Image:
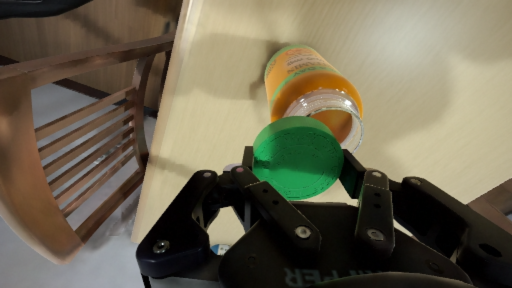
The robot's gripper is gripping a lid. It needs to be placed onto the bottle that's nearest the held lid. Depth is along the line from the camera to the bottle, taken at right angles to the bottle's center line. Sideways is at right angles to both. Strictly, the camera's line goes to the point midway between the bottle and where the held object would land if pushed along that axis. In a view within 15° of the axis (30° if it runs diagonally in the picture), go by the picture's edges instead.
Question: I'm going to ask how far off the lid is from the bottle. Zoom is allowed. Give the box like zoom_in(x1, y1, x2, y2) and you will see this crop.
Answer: zoom_in(190, 30, 410, 250)
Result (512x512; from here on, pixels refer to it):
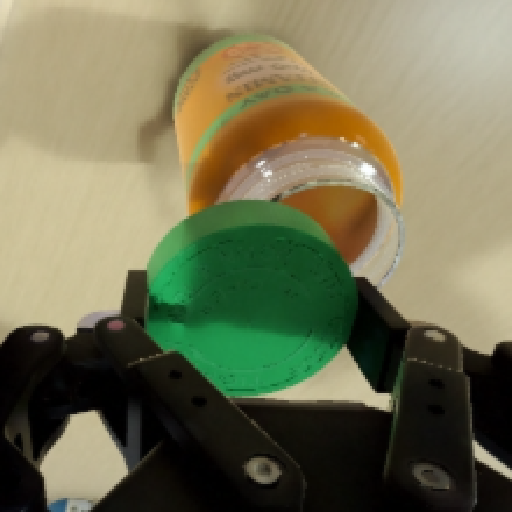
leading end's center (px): (240, 290)
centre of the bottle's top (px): (316, 258)
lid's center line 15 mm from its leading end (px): (247, 316)
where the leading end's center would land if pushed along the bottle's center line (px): (237, 277)
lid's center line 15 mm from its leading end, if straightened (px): (247, 318)
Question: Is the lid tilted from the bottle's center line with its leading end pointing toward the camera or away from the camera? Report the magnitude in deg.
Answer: away, 4°
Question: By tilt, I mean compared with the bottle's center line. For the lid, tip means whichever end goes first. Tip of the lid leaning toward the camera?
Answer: No
